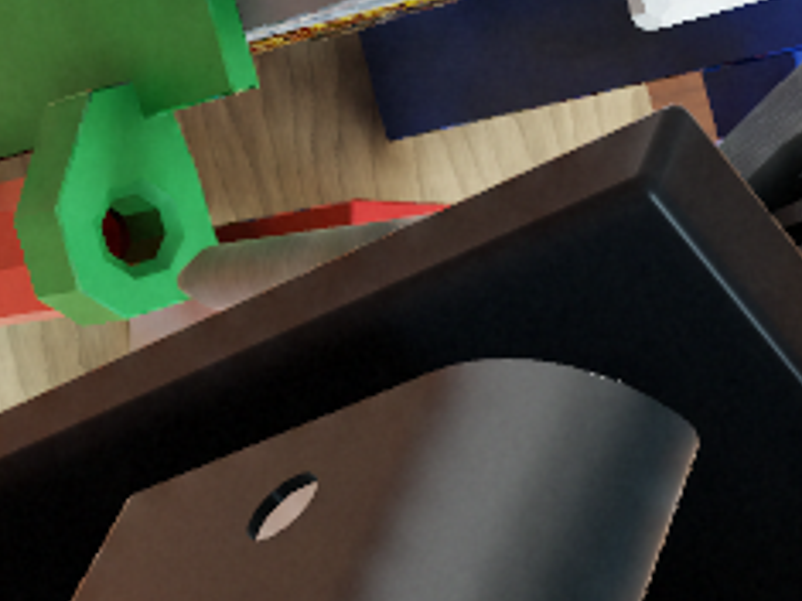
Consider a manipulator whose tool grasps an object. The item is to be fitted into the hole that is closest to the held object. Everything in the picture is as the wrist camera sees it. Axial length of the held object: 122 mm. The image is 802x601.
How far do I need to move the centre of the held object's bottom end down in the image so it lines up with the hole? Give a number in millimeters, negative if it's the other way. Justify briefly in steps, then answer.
Leading end at (186, 281), hole at (139, 228)
Gap along the axis ≈ 7.8 mm
Pushed straight in, it lands at (148, 287)
Its miss has a component of 59.7 px down in the image
Scale that way ≈ 10.38 px/mm
Offset = 59.7 / 10.38 = 5.8 mm
Final answer: -5.8

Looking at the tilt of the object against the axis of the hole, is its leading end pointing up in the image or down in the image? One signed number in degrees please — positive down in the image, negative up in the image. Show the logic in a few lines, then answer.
Leading end at (186, 281)
20 mm back along its center line: (296, 267)
If it were straight, that would be at (293, 262)
The difference has a component of 4.9 px down in the image
At about 11.35 px/mm, that's 4.9 / 11.35 = 0.4 mm
Its rear end leans asin(0.4 / 20) = 1° that way, so its leading end points up in the image
Final answer: -1

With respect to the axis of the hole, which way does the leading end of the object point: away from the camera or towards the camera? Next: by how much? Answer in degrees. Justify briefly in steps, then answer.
If it were straight, the object would be seen about 29° from end-on
It's seen about 29° from end-on
Its rear end leans 29 - 29 = 0°
Final answer: 0°
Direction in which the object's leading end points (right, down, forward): [-0.56, 0.03, 0.83]
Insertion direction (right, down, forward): [-0.55, 0.05, 0.83]
